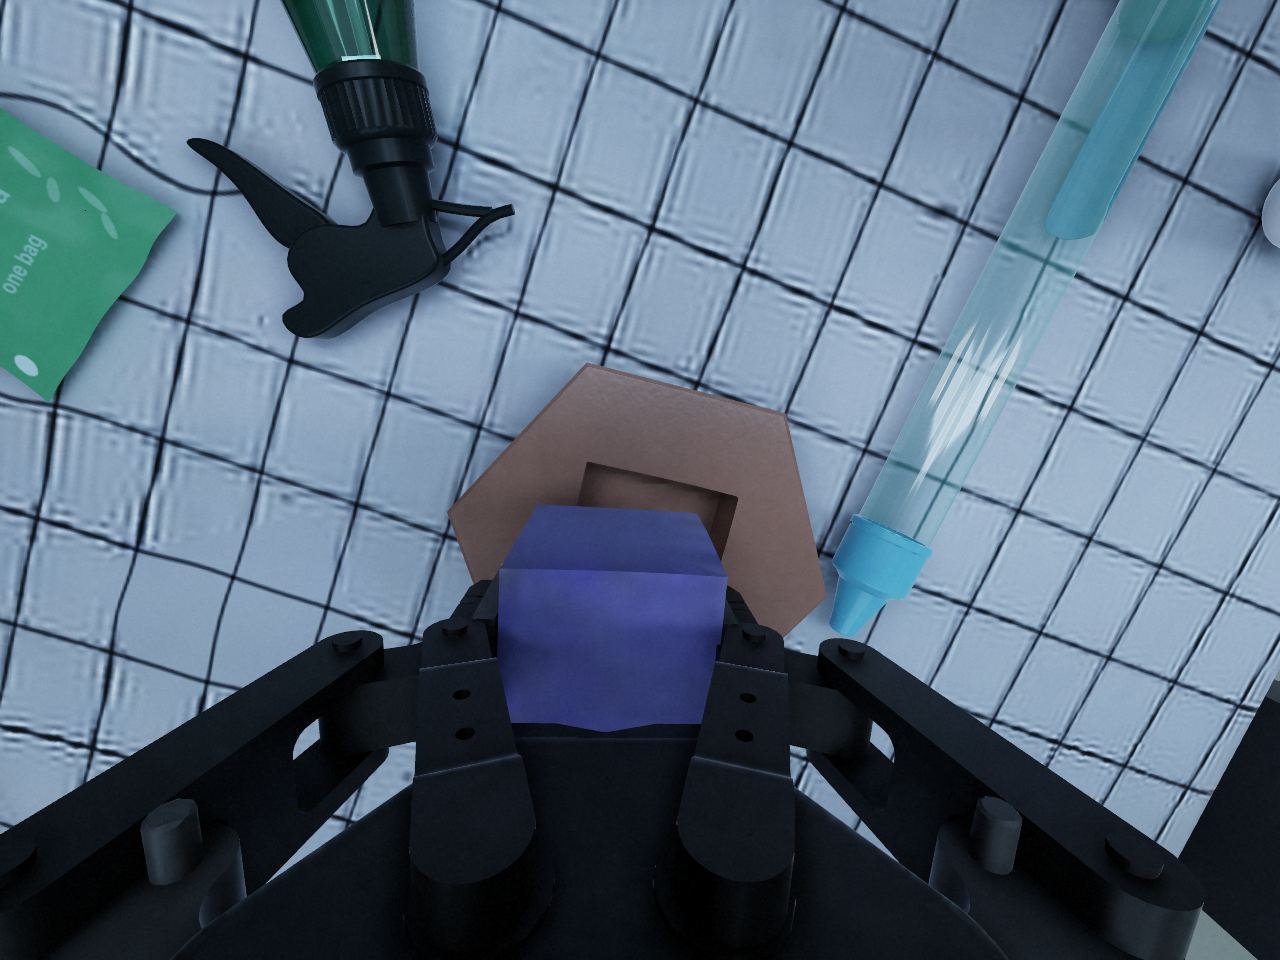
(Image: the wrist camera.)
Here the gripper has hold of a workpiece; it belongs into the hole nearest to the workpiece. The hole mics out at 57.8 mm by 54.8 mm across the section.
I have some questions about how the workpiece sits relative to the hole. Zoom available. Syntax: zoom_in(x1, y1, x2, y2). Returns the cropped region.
zoom_in(360, 330, 790, 760)
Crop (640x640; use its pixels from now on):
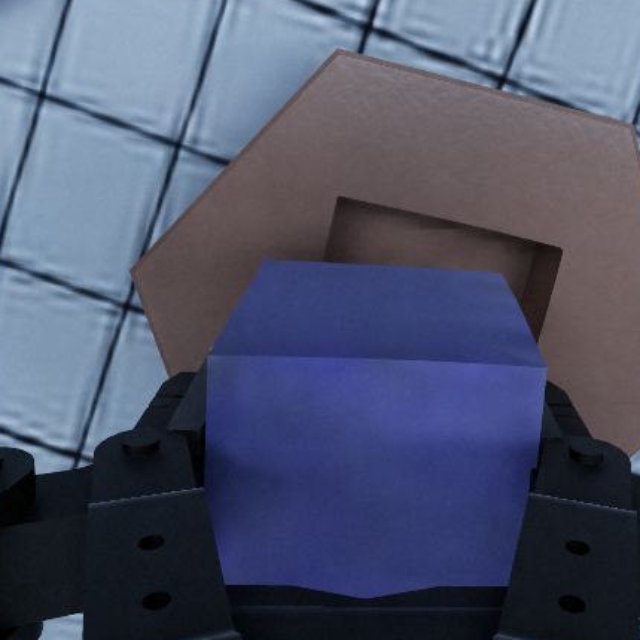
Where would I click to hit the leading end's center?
(376, 381)
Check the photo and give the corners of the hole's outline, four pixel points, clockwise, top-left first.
(338, 193), (565, 247), (501, 468), (283, 423)
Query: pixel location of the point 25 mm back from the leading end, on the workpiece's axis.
(377, 439)
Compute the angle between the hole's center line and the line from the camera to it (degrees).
19°
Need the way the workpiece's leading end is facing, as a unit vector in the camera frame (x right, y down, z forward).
[-0.06, -0.22, 0.97]
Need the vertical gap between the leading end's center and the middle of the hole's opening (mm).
21 mm
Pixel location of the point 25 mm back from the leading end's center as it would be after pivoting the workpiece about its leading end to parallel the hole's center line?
(377, 434)
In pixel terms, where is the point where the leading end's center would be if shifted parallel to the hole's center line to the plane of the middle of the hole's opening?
(375, 347)
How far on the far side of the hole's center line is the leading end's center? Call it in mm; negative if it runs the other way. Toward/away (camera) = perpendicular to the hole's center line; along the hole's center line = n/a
1
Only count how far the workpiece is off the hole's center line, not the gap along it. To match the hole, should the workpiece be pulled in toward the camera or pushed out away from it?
Pulled in
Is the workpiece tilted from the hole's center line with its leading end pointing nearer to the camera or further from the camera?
nearer
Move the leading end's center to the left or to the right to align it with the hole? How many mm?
right, 11 mm
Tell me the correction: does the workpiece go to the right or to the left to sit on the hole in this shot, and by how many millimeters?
To the right, 11 millimeters
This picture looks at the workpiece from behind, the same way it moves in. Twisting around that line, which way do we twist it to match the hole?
Clockwise.
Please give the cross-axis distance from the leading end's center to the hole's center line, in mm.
11 mm
